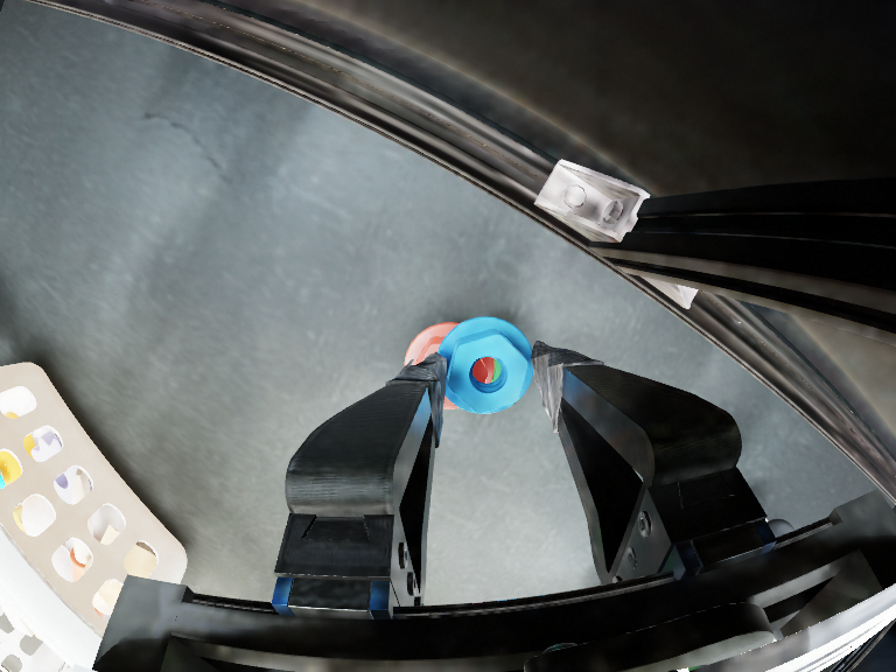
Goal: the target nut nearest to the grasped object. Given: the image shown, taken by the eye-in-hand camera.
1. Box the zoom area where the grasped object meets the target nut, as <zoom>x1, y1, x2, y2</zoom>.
<zoom>360, 270, 570, 480</zoom>
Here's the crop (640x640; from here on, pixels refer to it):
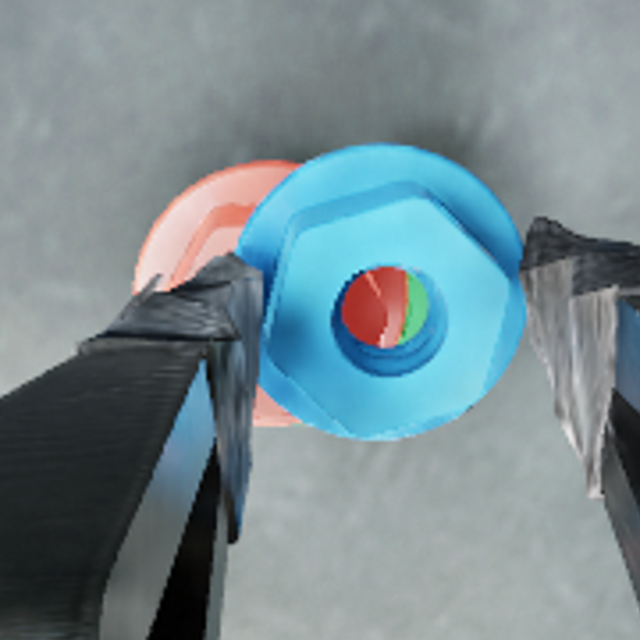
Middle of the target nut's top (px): [275, 324]
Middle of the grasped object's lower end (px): [378, 293]
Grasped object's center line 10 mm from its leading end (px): [387, 314]
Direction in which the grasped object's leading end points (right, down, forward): [-0.01, -0.16, 0.99]
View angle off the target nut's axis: 18°
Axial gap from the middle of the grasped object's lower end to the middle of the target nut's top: 4.1 mm
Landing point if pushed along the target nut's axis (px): [374, 282]
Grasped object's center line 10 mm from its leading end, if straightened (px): [389, 319]

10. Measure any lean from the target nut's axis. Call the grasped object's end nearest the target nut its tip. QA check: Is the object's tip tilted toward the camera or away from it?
The tip is tilted 4° away from the camera.

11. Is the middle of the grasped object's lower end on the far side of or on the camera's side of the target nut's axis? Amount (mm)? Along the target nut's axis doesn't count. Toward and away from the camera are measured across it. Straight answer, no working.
Camera's side, 1.7 mm

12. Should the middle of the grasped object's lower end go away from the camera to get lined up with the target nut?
Yes
